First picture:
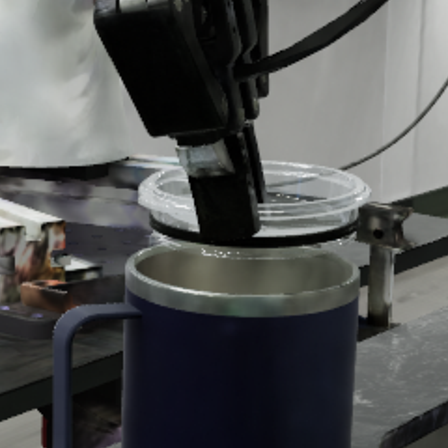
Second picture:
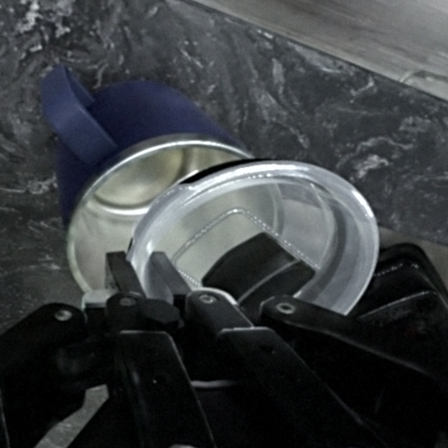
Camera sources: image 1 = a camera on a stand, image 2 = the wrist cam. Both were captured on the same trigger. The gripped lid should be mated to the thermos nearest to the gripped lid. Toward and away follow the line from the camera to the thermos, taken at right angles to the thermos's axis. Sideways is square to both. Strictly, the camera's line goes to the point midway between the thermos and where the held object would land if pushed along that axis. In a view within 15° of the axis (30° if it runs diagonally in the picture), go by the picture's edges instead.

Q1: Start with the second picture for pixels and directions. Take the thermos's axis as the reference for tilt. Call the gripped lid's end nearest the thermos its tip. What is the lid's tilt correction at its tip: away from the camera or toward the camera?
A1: The tip needs 2° toward the camera.

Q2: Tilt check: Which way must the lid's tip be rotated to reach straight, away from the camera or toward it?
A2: The tip must be rotated 2° toward the camera.

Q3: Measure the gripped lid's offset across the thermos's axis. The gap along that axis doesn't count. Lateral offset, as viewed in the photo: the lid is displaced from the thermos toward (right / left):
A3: Right
